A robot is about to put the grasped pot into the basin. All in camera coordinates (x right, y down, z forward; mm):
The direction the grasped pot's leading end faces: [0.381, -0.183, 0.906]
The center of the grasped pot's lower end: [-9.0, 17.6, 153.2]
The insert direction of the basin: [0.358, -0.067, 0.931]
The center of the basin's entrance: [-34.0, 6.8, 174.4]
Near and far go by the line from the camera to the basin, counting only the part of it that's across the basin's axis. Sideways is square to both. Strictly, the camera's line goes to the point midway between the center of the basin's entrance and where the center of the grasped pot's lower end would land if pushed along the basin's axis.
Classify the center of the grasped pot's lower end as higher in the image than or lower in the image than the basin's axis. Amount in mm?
18 mm lower
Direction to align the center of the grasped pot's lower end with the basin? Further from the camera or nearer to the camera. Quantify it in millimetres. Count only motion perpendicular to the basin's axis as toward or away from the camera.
27 mm further
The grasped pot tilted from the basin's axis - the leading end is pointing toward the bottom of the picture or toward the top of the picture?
up
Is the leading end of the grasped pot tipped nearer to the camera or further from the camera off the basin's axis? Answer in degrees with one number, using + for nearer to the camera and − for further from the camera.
+3
